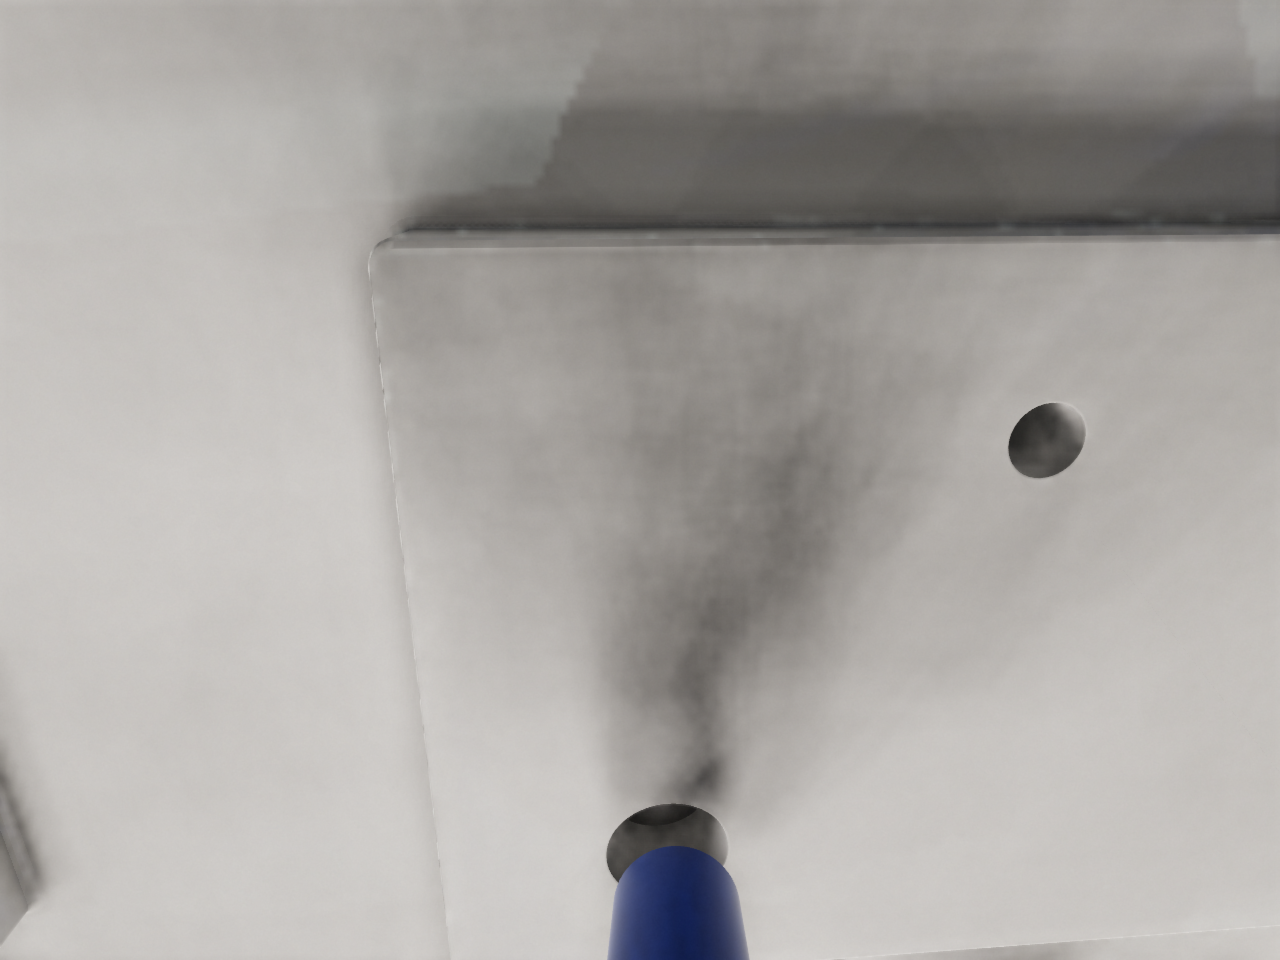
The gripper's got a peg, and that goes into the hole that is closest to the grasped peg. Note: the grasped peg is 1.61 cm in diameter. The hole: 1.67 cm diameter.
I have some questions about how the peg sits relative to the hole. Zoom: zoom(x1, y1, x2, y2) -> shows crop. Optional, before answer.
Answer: zoom(580, 730, 810, 960)
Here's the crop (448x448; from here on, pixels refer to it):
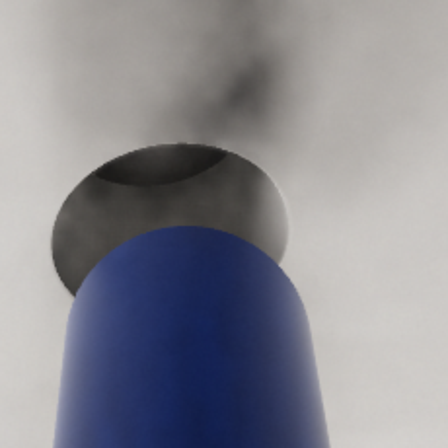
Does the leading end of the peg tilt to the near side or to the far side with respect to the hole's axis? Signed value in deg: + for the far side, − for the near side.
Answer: 20
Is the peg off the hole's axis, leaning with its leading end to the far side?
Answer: Yes
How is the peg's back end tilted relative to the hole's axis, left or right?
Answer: Left
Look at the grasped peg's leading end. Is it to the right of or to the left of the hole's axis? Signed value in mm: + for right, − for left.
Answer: 0
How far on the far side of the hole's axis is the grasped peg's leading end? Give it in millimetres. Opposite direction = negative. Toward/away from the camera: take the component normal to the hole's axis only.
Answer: 0
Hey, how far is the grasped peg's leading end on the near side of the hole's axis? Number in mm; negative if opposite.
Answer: 0
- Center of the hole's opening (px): (171,239)
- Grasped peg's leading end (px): (188,343)
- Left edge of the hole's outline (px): (52,257)
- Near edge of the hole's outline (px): (157,146)
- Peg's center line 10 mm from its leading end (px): (190,439)
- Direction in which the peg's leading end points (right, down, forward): [0.03, -0.03, 1.00]
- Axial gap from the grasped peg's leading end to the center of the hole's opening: 9 mm
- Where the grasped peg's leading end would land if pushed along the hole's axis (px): (172,234)
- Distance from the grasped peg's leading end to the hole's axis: 0 mm
